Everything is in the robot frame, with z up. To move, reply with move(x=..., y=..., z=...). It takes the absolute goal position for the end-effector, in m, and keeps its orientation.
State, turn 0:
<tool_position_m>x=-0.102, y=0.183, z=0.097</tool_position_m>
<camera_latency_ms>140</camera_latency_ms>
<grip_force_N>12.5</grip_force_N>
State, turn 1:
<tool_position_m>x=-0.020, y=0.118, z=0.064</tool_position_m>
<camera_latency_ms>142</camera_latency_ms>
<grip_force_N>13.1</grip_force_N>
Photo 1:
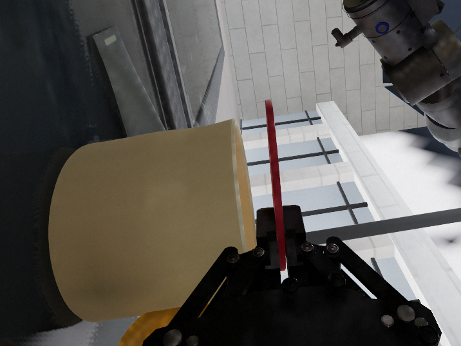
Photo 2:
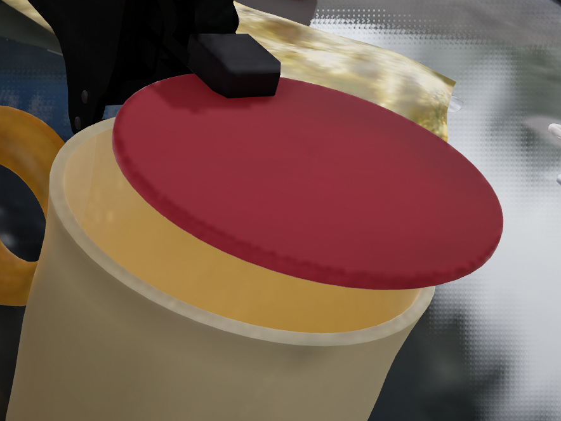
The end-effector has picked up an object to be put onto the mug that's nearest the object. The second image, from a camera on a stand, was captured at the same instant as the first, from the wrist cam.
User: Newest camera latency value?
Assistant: 142 ms
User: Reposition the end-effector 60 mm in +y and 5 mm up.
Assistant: move(x=-0.020, y=0.178, z=0.069)
